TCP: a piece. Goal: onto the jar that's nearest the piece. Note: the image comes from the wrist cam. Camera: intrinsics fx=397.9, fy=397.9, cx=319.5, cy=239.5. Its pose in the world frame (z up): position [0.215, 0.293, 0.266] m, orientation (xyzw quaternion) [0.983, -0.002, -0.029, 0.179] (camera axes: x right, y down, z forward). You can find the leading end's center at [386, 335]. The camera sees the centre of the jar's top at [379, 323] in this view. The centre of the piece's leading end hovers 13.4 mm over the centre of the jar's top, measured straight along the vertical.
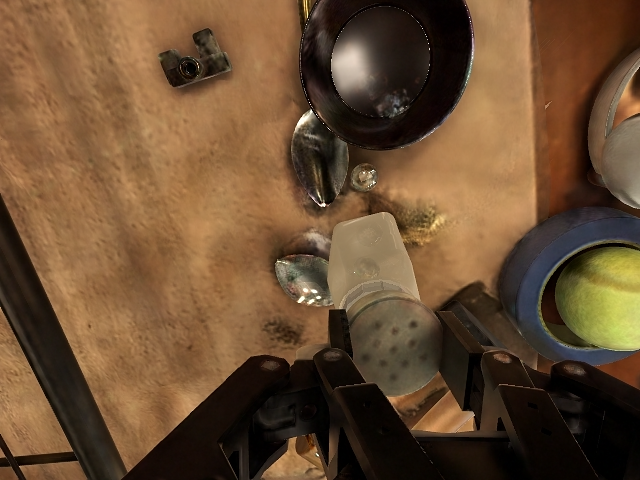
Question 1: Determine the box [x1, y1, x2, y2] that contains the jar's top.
[341, 289, 418, 355]

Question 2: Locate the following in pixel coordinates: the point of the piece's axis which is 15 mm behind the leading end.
[393, 347]

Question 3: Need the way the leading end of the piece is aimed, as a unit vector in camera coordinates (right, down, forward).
[-0.02, -0.08, 1.00]

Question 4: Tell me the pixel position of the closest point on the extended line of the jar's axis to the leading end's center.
[382, 340]

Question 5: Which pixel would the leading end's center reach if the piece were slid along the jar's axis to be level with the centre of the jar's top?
[383, 318]

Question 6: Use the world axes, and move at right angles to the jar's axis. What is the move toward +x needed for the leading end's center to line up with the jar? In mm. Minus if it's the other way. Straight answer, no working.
-2

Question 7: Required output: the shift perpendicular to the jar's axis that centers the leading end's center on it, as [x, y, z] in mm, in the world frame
[-1.6, -2.9, 0.0]

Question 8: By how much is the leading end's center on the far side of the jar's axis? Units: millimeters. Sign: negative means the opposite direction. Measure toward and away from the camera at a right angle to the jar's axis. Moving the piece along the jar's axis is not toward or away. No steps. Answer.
-3

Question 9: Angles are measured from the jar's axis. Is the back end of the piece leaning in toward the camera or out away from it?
toward

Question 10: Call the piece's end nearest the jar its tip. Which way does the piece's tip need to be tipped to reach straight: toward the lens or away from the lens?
Toward the lens, by 15°.

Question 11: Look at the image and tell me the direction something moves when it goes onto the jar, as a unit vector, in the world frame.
[0.00, 0.00, -1.00]

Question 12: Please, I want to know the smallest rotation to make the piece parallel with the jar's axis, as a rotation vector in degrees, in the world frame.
[16, -5, 0]

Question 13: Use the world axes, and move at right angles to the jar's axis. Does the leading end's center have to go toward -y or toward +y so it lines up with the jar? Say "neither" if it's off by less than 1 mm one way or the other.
-y

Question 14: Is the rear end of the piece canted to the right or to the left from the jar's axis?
Right
